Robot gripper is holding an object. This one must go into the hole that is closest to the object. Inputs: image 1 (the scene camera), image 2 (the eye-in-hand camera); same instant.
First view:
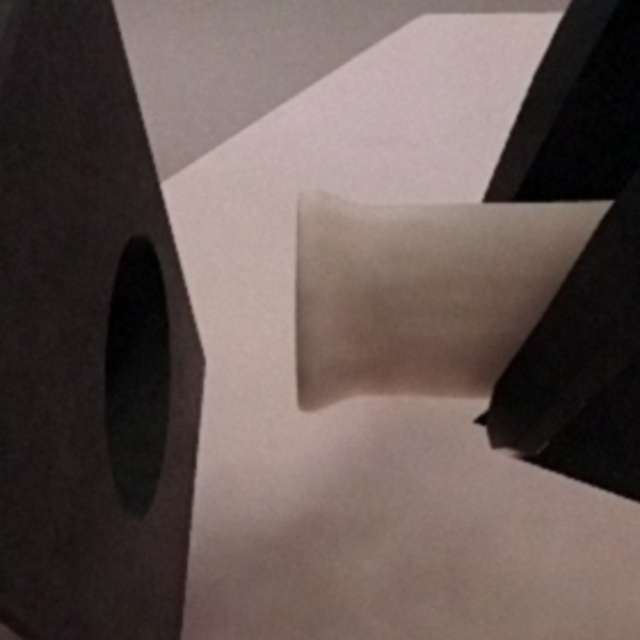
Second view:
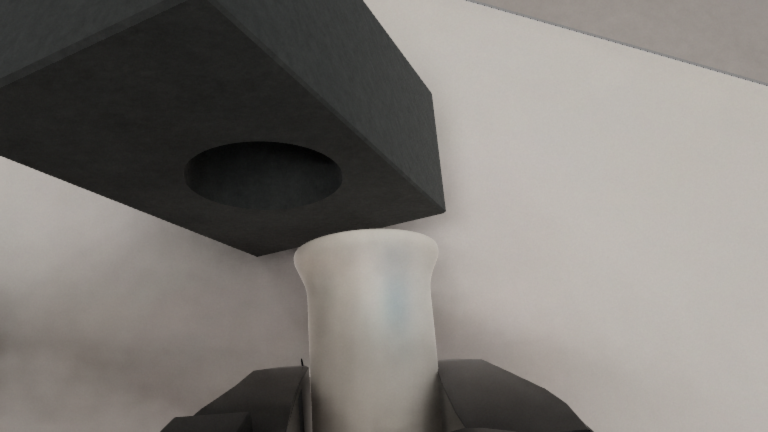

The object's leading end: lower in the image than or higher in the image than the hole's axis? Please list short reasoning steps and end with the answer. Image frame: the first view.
Leading end at [298, 300], hole at [143, 374]
Gap along the axis ≈ 16.8 mm
Pushed straight in, it lands at [173, 300]
Its miss has a component of 73.7 px up in the image
Scale that way ≈ 7.85 px/mm
Offset = 73.7 / 7.85 = 9.4 mm
=> higher
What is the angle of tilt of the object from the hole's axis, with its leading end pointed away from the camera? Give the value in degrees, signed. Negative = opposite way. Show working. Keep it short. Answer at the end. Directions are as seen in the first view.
Leading end at [298, 300]
20 mm back along its center line: [462, 301]
If it were straight, that would be at [463, 299]
The difference has a component of 0.4 px away from the camera
At about 1.22 px/mm, that's 0.4 / 1.22 = 0.3 mm
Its rear end leans asin(0.3 / 20) = 1° that way, so its leading end points towards the camera
=> -1
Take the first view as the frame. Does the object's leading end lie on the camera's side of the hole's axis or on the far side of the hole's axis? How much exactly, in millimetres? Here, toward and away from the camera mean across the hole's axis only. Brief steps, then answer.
The first view: leading end at [298, 300], hole at [143, 374]
The second view: leading end at [366, 251], hole at [265, 179]
Let g be the gap along the axis, d the offset away from the first view's camera, and s the offset downward in the first view
s ≈ -9.4 mm
In the first view it looks 20.4 mm out along the axis: 0.97 g + 0.22 d + 0.01 s = 20.4
In the second view it looks 20.5 mm across the axis (right is positive): 0.93 d - 0.37 s = 20.5
Solving: g = 17.0 mm, d = 18.3 mm
=> 18.3 mm to the far side
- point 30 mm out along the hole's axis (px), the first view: [420, 380]
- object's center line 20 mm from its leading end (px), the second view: [373, 349]
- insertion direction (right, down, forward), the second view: [-0.07, -0.93, 0.37]
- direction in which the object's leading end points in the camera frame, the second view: [-0.08, -0.93, 0.35]
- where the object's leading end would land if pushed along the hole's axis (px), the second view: [361, 177]
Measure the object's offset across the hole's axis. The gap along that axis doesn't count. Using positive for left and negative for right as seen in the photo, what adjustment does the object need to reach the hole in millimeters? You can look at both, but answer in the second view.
+20.6 mm
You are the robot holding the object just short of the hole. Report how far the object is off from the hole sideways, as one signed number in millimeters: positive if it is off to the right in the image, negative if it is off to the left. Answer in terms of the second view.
+20.6 mm
